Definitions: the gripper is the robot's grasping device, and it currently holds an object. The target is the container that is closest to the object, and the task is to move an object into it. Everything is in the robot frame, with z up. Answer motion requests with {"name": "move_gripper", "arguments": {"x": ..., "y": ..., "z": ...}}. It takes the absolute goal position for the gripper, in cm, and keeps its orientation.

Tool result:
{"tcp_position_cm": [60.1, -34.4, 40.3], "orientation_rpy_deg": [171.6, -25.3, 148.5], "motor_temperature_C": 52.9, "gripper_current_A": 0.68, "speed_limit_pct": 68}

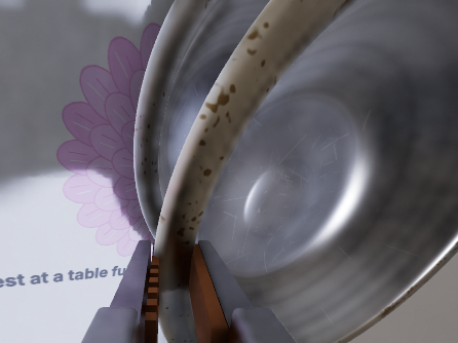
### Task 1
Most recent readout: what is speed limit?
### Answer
68%
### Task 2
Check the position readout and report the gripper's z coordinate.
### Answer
40.3
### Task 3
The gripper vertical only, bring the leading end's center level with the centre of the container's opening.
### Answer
{"name": "move_gripper", "arguments": {"x": 60.1, "y": -34.4, "z": 38.8}}
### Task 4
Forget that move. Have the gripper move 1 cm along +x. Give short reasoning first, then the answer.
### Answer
Now at [60.1, -34.4, 40.3]
Move by [1.0, 0.0, 0.0]
x: 60.1 + 1.0 = 61.1
y: -34.4 + 0.0 = -34.4
z: 40.3 + 0.0 = 40.3
So: {"name": "move_gripper", "arguments": {"x": 61.1, "y": -34.4, "z": 40.3}}
